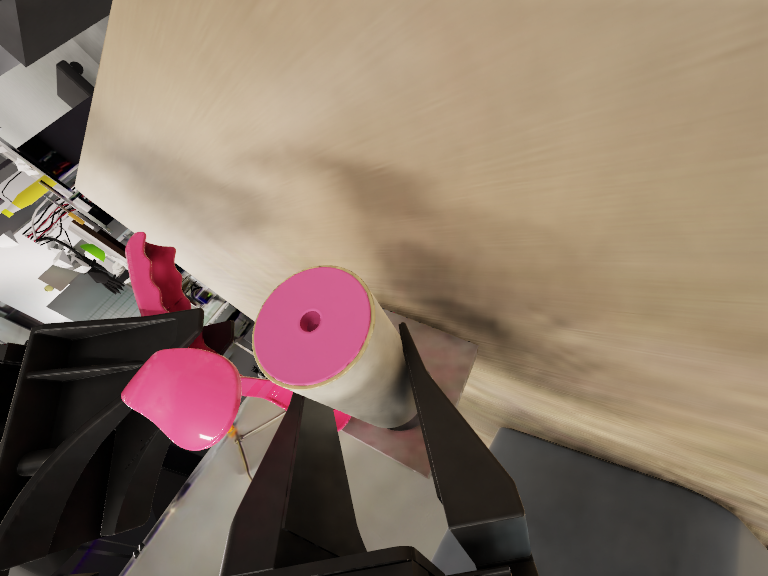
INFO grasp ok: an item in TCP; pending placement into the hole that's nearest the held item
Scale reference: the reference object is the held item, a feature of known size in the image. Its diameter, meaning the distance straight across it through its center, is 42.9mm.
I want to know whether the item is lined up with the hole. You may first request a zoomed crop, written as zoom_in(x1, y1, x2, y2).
zoom_in(260, 280, 490, 510)
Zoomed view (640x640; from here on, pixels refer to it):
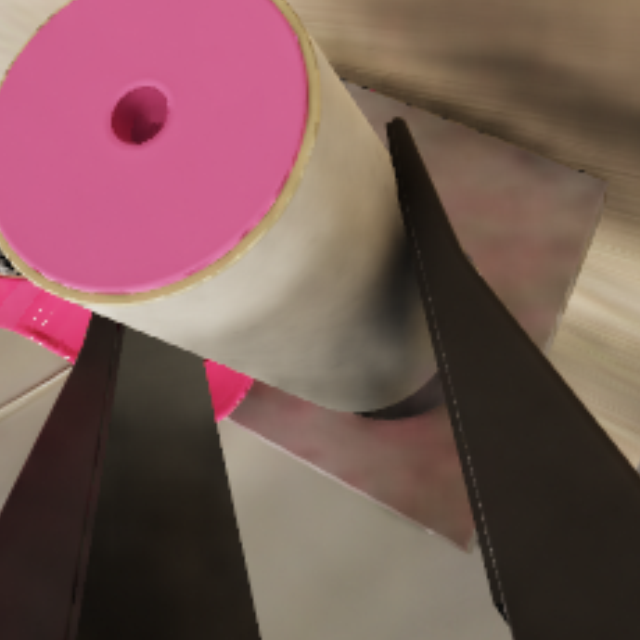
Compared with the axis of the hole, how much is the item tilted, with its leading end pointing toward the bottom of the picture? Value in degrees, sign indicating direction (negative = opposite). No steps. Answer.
-2
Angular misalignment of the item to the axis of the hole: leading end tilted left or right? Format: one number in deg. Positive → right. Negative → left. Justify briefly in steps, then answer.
Leading end at (358,299)
50 mm back along its center line: (279,232)
If it were straight, that would be at (312,221)
The difference has a component of 33.2 px left
At about 6.17 px/mm, that's 33.2 / 6.17 = 5.4 mm
Its rear end leans asin(5.4 / 50) = 6° that way, so its leading end points right
Final answer: 6
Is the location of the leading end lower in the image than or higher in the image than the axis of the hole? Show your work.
Leading end at (358,299), hole at (388,312)
Gap along the axis ≈ 24.0 mm
Pushed straight in, it lands at (374,326)
Its miss has a component of 13.3 px toward the bottom of the picture
Scale that way ≈ 4.54 px/mm
Offset = 13.3 / 4.54 = 2.9 mm
Final answer: lower
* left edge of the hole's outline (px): (289,316)
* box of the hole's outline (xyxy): [290, 215, 489, 419]
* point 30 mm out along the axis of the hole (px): (369,276)
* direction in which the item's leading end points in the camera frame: [0.27, 0.46, 0.85]
